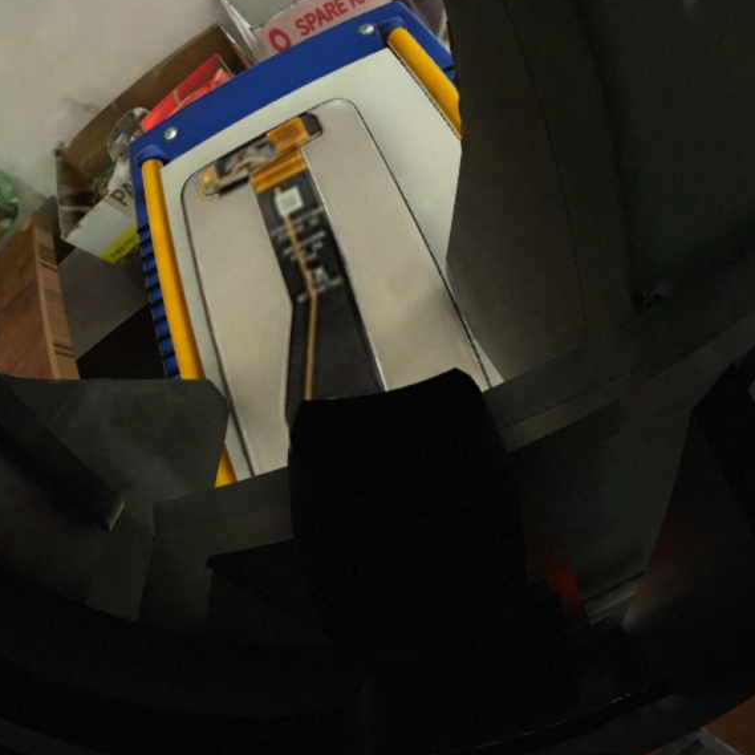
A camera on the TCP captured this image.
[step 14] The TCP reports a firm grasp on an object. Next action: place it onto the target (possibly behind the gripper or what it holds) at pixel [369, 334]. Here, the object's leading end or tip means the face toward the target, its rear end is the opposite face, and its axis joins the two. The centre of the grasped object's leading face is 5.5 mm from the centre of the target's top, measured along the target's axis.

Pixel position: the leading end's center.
(328, 337)
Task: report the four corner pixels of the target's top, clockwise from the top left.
(155, 164), (394, 40), (673, 568), (317, 694)
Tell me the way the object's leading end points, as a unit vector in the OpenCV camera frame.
[0.29, 0.26, 0.92]
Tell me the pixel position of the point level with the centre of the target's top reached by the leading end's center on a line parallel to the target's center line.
(333, 341)
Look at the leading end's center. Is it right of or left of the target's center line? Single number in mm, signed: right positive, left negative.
-10.9
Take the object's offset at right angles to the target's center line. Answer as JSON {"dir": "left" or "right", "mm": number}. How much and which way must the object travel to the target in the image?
{"dir": "right", "mm": 10.9}
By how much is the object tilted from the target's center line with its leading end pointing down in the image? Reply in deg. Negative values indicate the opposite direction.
-0.2
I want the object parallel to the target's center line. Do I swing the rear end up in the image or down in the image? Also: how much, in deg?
up, 0.2°
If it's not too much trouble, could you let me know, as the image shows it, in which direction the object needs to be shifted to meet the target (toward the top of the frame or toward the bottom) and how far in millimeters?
Toward the top of the frame, 1.4 mm
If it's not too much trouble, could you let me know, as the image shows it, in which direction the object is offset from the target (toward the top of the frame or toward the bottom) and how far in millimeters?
Toward the bottom of the frame, 1.4 mm
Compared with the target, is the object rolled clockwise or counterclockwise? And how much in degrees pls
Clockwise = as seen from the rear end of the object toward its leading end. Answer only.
clockwise, 1.4°
